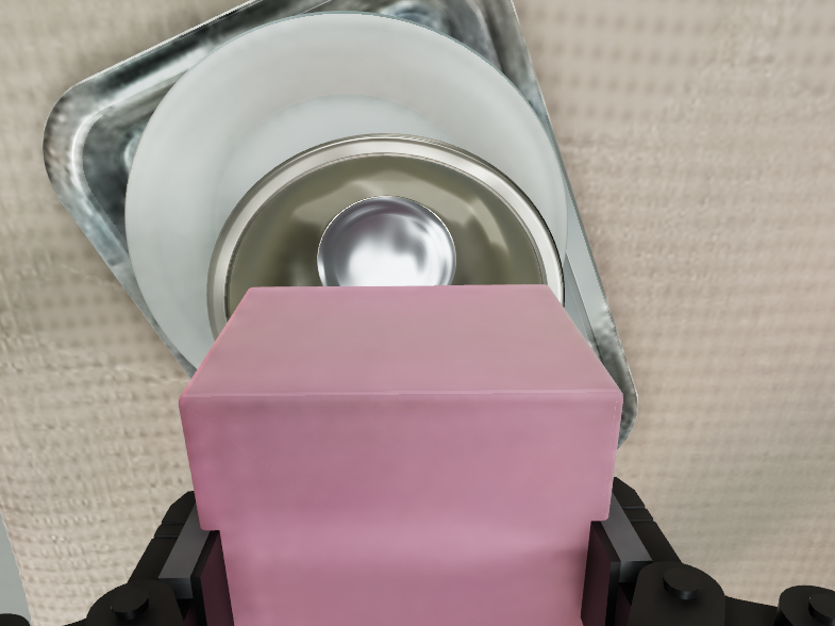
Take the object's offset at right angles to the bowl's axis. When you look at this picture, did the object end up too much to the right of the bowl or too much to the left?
right

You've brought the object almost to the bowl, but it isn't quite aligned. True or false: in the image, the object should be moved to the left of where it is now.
True

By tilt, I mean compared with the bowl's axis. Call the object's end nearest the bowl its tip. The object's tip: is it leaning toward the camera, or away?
away

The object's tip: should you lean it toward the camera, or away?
toward

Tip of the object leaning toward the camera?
No

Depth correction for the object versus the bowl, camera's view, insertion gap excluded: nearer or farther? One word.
farther

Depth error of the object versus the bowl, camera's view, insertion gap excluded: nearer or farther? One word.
nearer
